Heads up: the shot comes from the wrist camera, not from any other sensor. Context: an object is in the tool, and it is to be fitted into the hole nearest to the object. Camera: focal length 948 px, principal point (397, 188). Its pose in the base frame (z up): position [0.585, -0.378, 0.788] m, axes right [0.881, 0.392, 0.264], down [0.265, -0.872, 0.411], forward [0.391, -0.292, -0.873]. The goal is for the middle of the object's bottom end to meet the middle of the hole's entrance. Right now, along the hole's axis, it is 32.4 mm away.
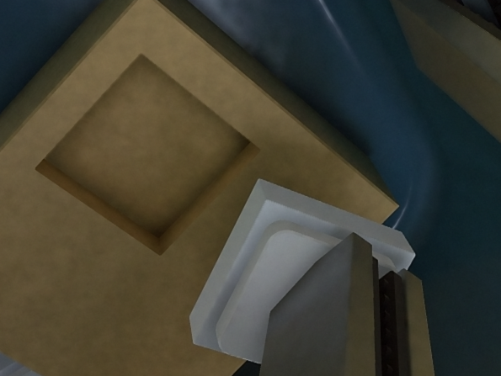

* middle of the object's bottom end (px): (297, 273)
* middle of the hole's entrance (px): (151, 159)
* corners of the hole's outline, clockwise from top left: (140, 52), (261, 150), (160, 256), (34, 169)
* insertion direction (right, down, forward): [-0.26, -0.41, 0.87]
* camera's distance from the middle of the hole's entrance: 20.7 cm
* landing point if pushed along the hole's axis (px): (272, 202)

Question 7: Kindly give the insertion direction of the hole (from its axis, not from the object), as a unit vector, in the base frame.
[0.00, 0.00, -1.00]

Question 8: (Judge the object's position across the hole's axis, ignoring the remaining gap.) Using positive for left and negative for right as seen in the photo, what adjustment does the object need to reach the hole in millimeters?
+23.0 mm

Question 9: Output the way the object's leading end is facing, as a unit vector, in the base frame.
[0.00, -0.01, -1.00]

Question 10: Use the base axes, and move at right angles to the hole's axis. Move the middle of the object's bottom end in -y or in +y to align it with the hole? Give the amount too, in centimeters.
+y, 0.22 cm

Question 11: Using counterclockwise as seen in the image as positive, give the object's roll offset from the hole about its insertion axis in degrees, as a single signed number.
17

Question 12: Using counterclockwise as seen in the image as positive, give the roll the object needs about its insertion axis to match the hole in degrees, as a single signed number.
-17

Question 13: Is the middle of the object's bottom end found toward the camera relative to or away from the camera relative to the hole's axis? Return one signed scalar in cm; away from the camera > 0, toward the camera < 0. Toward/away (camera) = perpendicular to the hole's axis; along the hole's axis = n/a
+1.64

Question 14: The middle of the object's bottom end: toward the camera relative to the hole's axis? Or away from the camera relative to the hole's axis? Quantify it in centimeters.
away, 1.64 cm
